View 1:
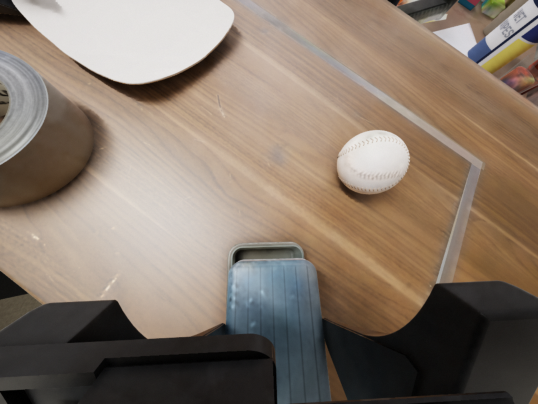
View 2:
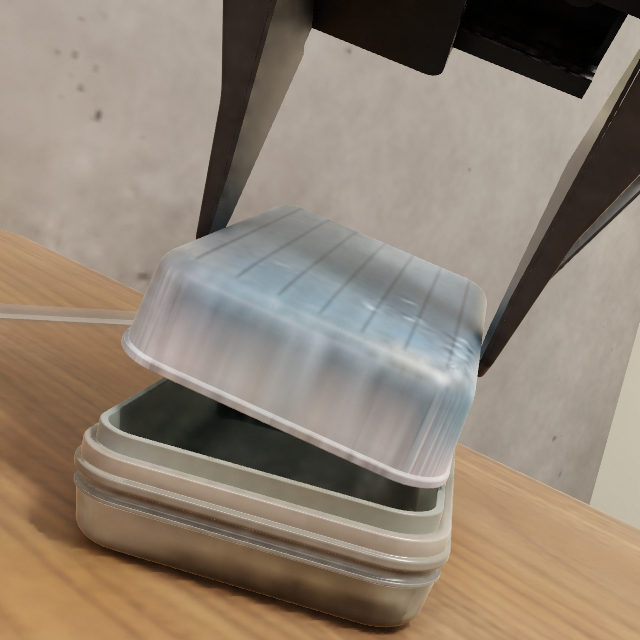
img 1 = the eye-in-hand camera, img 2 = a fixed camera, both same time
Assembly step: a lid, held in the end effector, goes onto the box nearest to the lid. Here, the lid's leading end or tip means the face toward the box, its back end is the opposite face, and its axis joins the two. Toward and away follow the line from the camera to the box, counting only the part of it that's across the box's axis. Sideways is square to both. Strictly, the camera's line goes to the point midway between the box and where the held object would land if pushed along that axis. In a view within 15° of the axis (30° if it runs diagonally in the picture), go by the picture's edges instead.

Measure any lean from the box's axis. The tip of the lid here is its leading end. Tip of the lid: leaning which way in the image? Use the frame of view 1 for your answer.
Right
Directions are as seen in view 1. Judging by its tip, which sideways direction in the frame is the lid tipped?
Right
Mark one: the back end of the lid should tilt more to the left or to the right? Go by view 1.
right
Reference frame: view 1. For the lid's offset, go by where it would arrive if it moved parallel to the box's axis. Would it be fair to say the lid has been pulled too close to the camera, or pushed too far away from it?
pushed
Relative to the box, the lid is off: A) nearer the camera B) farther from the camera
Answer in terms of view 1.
B
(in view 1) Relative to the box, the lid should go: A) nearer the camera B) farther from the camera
A
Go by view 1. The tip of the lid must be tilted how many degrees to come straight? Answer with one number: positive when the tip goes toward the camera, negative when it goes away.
+9°
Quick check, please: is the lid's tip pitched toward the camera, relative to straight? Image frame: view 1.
No
